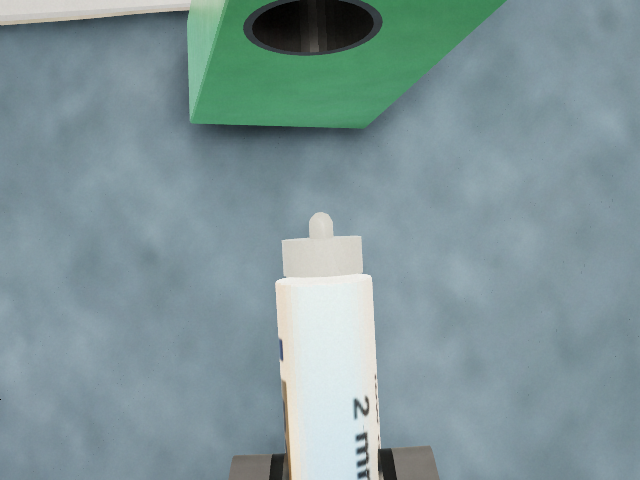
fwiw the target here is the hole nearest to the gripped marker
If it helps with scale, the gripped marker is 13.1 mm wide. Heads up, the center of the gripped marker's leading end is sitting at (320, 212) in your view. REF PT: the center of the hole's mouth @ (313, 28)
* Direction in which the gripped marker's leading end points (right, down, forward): [-0.05, -1.00, -0.04]
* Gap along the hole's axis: 28.8 mm
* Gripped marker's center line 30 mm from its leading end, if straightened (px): (332, 439)
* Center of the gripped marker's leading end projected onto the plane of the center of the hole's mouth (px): (309, 11)
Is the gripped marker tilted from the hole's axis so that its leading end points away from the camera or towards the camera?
Towards
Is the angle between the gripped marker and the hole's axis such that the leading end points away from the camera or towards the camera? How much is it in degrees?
Towards, 10°
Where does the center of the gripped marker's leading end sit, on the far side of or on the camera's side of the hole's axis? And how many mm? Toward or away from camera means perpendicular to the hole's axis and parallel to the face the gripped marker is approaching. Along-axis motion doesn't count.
Camera's side, 5.4 mm
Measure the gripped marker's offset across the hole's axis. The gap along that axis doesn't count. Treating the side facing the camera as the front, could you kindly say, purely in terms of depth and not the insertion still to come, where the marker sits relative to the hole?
In front of it
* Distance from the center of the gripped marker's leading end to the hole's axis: 5.4 mm
